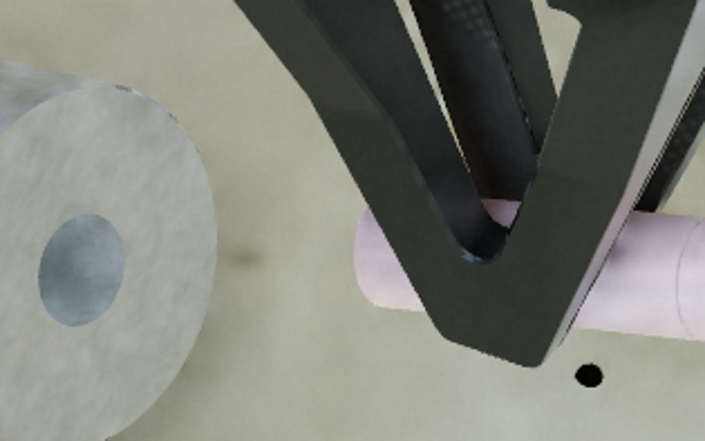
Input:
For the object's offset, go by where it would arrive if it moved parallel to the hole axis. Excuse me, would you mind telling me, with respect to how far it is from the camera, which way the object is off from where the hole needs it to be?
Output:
Too far from the camera

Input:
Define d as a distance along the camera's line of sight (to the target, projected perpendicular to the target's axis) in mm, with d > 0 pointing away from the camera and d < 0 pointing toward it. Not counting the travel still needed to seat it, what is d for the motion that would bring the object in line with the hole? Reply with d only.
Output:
-5.9

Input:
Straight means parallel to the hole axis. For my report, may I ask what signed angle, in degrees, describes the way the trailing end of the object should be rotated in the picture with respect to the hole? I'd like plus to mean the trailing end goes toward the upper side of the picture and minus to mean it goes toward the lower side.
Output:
-7°

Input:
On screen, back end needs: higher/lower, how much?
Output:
Lower, 7°

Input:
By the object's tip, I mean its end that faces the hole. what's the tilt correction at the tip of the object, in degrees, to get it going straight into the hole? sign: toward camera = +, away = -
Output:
-9°

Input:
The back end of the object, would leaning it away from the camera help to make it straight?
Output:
No

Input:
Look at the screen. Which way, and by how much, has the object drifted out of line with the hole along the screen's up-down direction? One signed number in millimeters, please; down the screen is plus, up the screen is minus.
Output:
-11.5 mm

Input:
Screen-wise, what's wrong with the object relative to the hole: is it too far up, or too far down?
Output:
It's too far up on the screen.

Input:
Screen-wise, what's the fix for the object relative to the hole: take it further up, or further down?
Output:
Take it further down on the screen.
